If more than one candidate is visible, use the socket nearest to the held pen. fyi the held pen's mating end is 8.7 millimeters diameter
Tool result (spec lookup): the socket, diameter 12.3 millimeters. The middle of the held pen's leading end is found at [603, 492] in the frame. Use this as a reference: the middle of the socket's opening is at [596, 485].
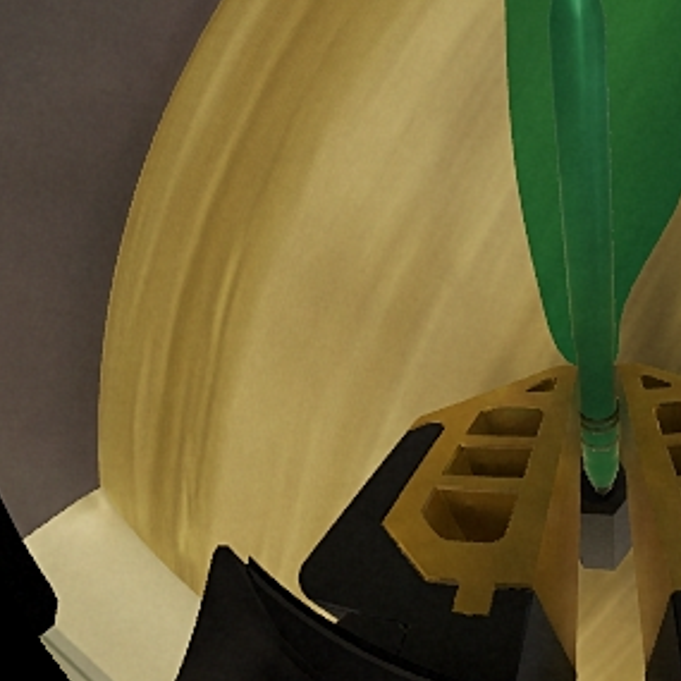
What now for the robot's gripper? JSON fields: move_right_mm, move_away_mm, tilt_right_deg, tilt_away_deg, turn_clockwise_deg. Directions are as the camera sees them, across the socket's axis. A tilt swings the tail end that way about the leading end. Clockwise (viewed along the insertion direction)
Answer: {"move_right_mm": -1.8, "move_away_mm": 3.4, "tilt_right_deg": 0, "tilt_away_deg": 1, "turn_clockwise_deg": 0}
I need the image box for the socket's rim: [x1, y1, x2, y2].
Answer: [575, 467, 617, 503]
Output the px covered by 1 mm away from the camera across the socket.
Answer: 2.9
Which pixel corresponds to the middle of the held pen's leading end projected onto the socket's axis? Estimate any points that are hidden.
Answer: [596, 482]
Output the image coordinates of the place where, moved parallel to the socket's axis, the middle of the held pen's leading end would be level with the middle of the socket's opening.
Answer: [603, 494]
